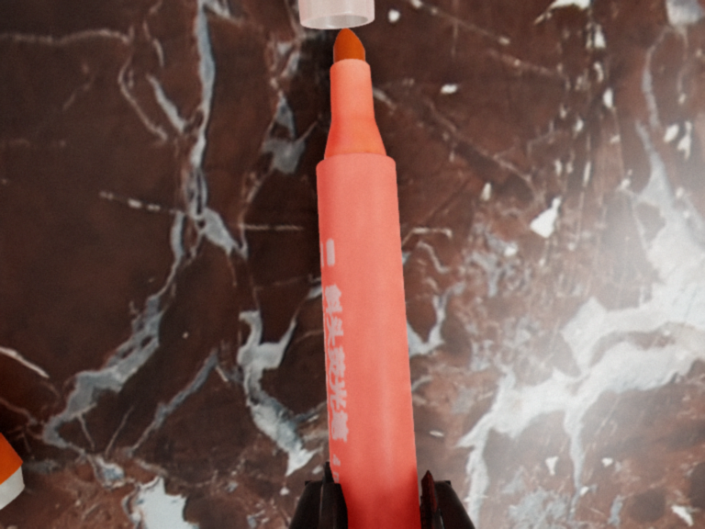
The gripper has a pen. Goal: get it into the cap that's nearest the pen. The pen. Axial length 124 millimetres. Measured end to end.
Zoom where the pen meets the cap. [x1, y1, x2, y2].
[250, 0, 430, 180]
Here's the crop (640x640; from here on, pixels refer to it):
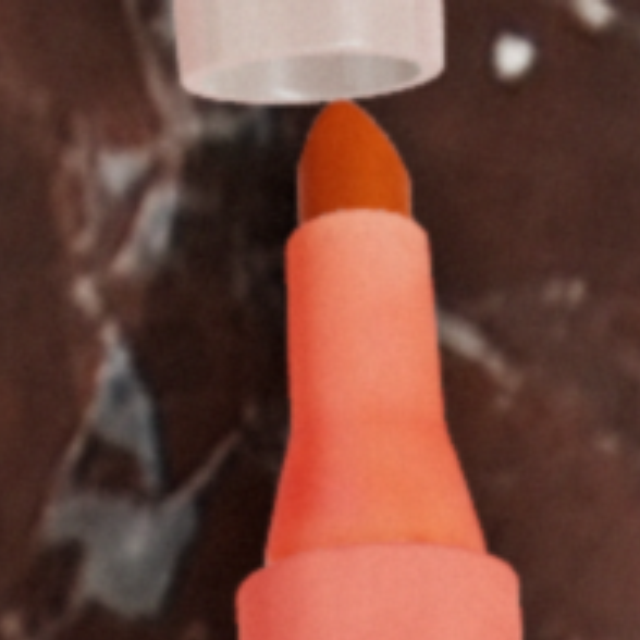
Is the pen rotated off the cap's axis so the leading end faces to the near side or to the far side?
Far side
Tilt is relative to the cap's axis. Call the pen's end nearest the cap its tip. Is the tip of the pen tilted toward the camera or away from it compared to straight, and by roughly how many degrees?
Away from the camera, 21°
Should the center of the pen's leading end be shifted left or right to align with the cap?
Left
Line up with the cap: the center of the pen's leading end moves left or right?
Left
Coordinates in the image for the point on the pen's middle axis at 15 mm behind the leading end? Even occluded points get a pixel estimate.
(365, 384)
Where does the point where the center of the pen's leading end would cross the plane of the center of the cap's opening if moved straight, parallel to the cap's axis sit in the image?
(346, 74)
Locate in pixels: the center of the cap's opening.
(312, 77)
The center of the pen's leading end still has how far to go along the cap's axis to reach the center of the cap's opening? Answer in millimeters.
2.4 mm
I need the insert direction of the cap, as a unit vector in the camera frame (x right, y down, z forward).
[-0.06, -0.97, -0.23]
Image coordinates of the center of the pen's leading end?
(349, 121)
